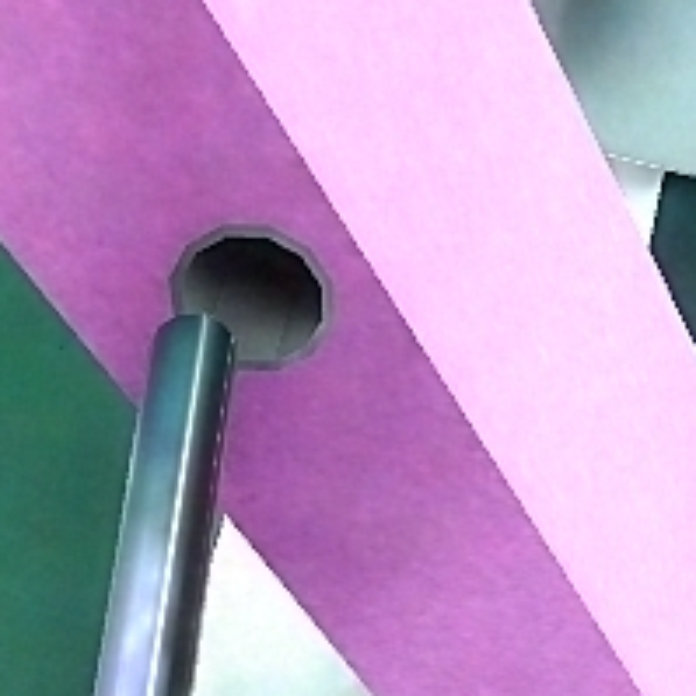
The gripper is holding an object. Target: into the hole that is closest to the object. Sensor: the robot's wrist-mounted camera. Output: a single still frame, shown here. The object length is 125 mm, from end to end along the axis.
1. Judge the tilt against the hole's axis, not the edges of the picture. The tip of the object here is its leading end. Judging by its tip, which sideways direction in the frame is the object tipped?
Left
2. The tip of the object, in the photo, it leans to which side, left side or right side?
left
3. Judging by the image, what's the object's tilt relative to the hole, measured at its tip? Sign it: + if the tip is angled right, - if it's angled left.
-7°
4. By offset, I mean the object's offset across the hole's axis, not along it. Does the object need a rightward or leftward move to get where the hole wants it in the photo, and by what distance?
Rightward, 2.7 mm
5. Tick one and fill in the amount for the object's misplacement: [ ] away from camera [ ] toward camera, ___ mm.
Away from camera, 1.9 mm
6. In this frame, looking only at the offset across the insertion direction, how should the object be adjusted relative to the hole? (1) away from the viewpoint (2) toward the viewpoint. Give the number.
2
